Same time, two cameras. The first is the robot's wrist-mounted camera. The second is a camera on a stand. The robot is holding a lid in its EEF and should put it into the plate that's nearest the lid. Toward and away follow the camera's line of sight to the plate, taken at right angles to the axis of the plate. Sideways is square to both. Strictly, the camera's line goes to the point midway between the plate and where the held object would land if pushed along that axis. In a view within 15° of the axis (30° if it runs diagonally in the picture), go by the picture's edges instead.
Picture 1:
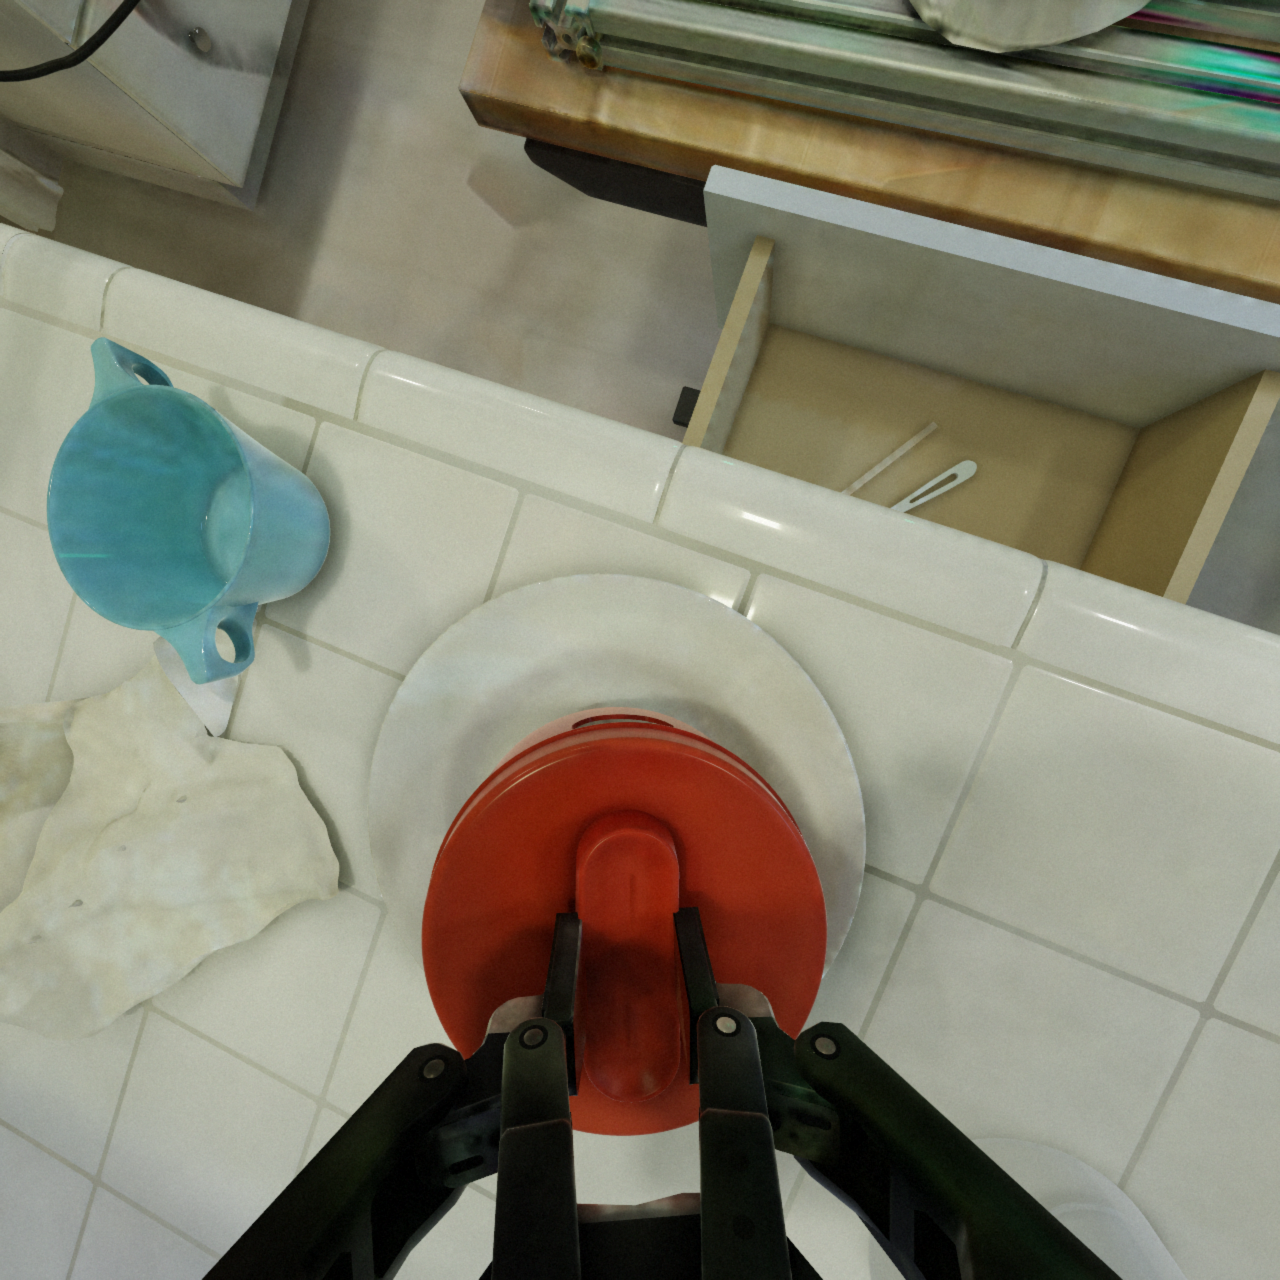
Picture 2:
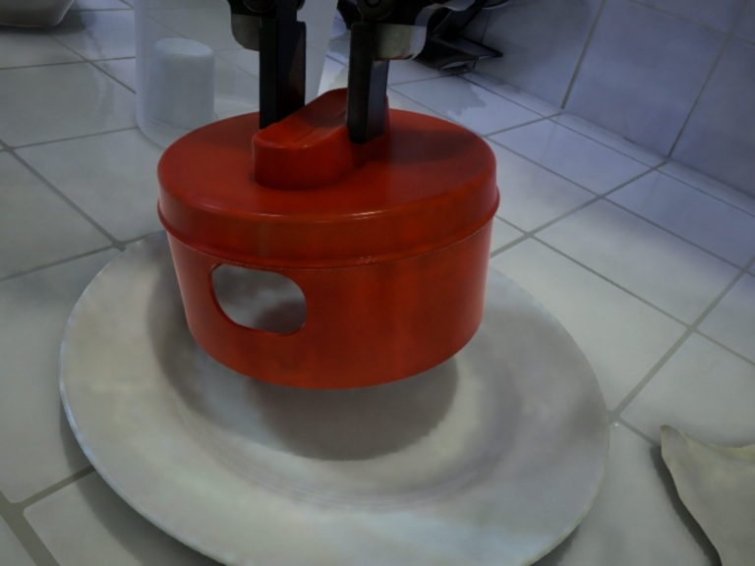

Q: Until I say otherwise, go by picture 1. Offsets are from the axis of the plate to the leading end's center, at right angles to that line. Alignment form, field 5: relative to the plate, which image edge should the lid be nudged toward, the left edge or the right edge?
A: Left edge

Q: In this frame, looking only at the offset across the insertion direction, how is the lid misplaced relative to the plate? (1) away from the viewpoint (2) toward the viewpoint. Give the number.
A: 1

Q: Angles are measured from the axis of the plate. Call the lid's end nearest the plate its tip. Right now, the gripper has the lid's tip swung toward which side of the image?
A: Left
